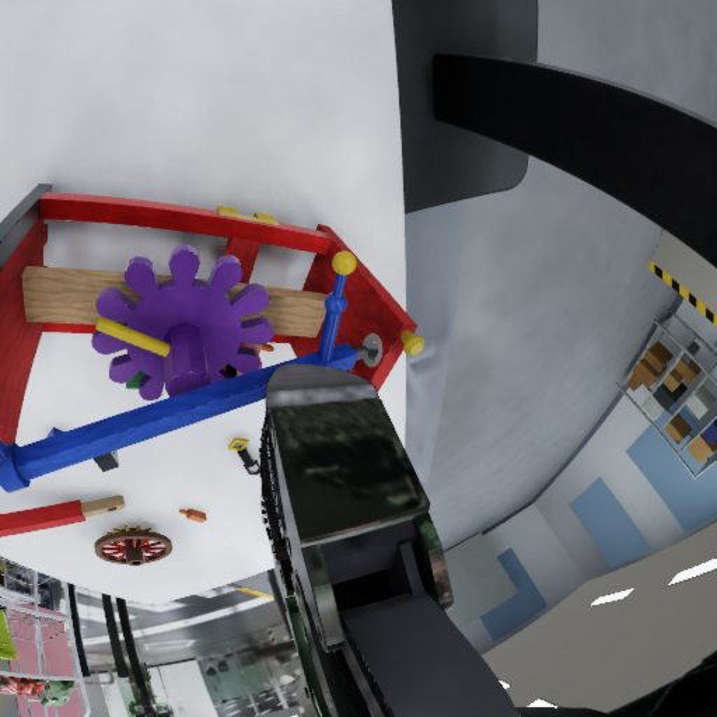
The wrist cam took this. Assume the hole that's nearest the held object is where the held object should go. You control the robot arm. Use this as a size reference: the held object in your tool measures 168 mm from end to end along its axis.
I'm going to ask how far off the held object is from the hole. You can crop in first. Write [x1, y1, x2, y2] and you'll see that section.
[280, 280, 430, 430]
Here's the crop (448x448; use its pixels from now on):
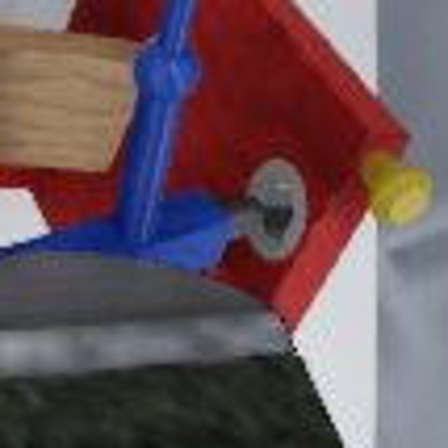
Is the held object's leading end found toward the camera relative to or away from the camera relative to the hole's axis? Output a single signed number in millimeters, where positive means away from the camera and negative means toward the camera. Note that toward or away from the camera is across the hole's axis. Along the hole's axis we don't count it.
-0.3
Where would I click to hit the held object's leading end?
x=255, y=209
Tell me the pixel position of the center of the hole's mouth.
x=276, y=210
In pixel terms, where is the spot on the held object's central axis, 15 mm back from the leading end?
x=171, y=237
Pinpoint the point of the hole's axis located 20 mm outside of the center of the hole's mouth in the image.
x=159, y=204
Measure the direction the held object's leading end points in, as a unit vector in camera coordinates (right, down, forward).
[0.78, -0.26, 0.57]
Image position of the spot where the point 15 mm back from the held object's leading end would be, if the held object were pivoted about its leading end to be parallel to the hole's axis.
x=167, y=205
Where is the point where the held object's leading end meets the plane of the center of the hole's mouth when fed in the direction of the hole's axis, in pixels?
x=277, y=210
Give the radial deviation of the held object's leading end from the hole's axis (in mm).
0.3 mm
